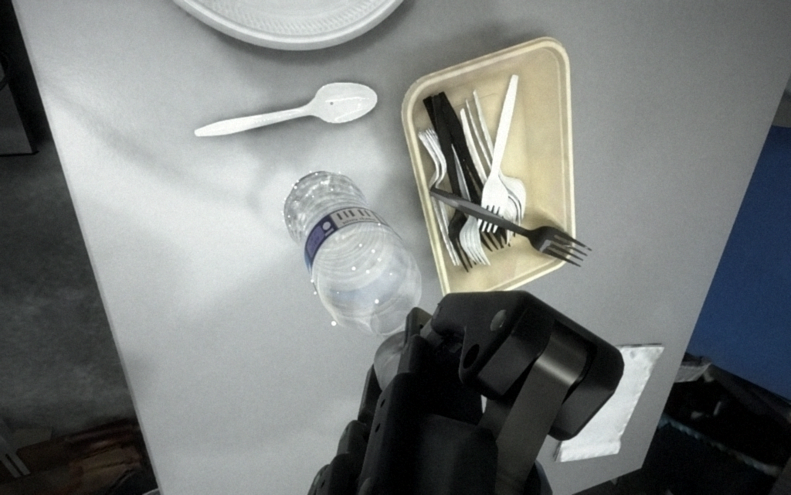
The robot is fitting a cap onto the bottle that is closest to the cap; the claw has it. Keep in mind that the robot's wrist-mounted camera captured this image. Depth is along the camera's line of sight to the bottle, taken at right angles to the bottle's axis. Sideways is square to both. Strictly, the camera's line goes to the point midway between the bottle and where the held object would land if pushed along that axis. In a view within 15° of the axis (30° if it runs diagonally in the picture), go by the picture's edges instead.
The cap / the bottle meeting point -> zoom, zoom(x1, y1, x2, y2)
zoom(330, 260, 480, 410)
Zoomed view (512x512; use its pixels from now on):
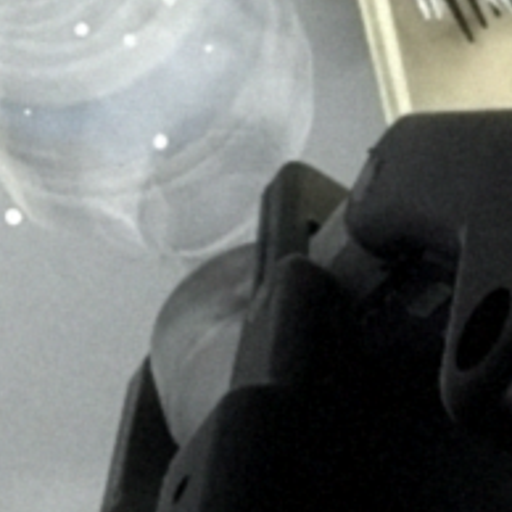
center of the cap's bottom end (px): (260, 330)
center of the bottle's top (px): (237, 232)
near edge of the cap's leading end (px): (212, 252)
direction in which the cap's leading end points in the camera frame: [-0.23, -0.41, 0.88]
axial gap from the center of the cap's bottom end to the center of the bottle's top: 23.0 mm
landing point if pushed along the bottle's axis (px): (201, 231)
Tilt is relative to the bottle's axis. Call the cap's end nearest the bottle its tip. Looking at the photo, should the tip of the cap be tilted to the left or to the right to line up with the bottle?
To the left.
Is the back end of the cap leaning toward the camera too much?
Yes
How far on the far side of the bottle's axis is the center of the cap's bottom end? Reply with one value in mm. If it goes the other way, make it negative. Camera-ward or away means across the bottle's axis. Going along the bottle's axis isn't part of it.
-3.8
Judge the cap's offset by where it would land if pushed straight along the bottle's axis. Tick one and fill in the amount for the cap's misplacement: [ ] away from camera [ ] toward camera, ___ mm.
Toward camera, 3.8 mm
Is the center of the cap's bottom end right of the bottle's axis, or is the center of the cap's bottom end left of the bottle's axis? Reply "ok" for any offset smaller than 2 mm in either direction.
left
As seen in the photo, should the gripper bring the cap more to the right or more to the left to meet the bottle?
It should bring it more to the right.
